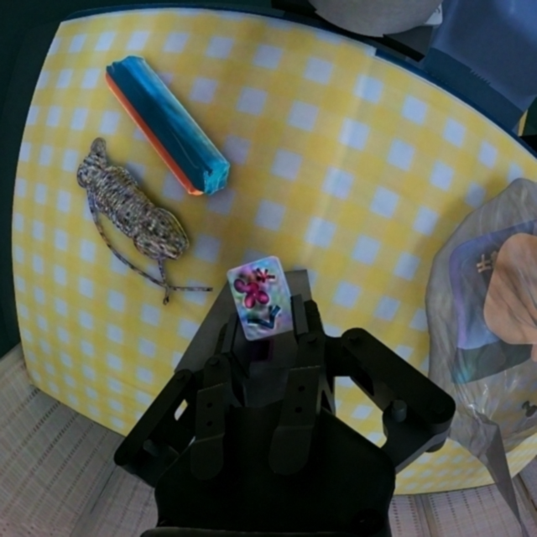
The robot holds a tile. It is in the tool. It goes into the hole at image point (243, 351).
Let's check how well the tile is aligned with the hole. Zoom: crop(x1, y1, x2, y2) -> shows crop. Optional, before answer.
crop(170, 220, 390, 440)
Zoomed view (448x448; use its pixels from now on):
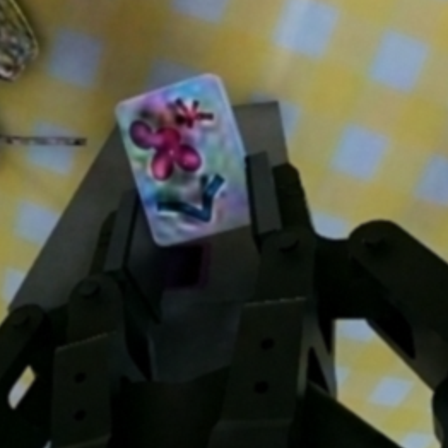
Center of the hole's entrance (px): (148, 267)
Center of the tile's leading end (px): (212, 228)
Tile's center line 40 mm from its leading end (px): (172, 96)
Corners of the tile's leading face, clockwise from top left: (169, 232), (262, 207), (261, 222), (156, 249)
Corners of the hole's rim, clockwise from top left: (105, 250), (203, 244), (198, 285), (89, 290)
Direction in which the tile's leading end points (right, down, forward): [0.28, 0.96, -0.03]
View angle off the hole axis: 57°
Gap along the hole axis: 9.3 mm
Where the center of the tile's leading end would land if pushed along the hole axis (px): (216, 254)
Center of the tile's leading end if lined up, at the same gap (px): (142, 241)

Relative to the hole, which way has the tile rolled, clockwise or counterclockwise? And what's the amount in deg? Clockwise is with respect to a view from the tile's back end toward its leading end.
Counterclockwise, 1°

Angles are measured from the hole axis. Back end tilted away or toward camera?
away

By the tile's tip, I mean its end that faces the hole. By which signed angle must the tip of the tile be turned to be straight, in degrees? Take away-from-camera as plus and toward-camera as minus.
+20°

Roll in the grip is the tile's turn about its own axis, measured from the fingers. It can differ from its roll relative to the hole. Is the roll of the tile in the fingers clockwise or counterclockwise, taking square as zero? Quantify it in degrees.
Counterclockwise, 3°
